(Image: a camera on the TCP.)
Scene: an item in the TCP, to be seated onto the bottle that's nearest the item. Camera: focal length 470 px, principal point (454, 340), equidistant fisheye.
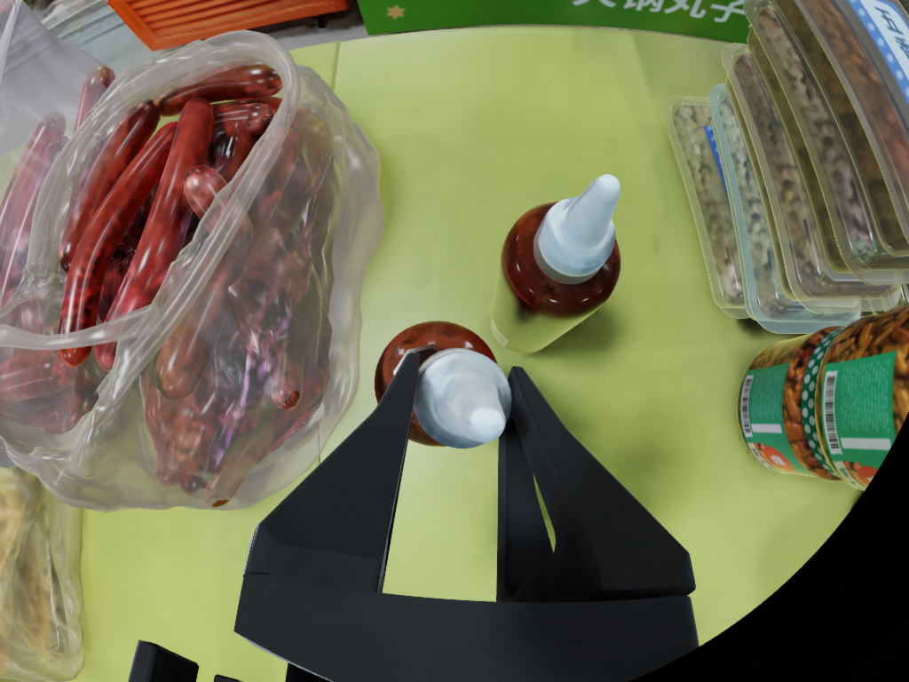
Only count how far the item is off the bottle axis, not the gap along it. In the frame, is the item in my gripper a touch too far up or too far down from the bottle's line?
down
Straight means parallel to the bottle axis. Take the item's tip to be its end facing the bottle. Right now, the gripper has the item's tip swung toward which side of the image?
Left
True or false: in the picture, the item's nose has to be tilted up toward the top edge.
False
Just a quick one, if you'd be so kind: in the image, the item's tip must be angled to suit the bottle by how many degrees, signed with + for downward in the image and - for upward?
+9°
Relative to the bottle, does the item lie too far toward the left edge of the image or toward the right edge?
It lies too far toward the right edge.
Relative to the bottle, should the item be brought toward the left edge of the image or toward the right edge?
It should be brought toward the left edge.
